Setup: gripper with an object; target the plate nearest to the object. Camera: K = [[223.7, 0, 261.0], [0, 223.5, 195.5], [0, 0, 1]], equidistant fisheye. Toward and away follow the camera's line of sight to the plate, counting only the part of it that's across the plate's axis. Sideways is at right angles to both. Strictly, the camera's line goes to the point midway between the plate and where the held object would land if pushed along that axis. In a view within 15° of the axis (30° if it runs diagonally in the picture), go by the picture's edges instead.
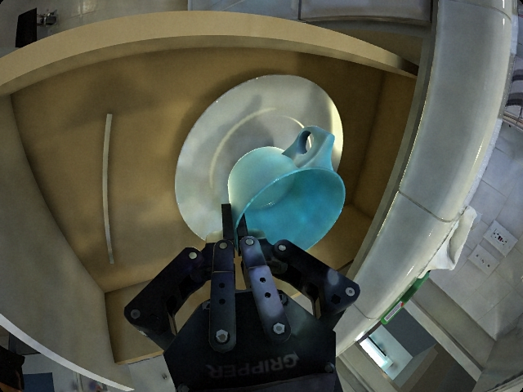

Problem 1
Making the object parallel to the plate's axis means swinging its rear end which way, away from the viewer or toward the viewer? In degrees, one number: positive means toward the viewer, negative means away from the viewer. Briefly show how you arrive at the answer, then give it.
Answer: If it were straight, the object would be seen about 42° from end-on
It's seen about 41° from end-on
Its rear end leans 42 - 41 = 1° toward the viewer, so its leading end points away from the viewer
Answer: -1
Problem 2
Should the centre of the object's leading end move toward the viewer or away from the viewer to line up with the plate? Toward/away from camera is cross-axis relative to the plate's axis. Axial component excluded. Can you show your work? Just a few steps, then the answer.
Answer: Leading end at (261, 177), plate at (273, 178)
Gap along the axis ≈ 13.8 mm
Pushed straight in, it lands at (254, 171)
Its miss has a component of 19.3 px toward the viewer
Scale that way ≈ 0.7 px/mm
Offset = 19.3 / 0.7 = 27.6 mm
Answer: Away
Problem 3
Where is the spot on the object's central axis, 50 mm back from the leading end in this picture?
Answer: (285, 210)
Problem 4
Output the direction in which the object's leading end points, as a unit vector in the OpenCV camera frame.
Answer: [-0.40, -0.58, 0.71]
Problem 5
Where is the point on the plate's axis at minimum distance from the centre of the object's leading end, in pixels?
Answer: (280, 185)
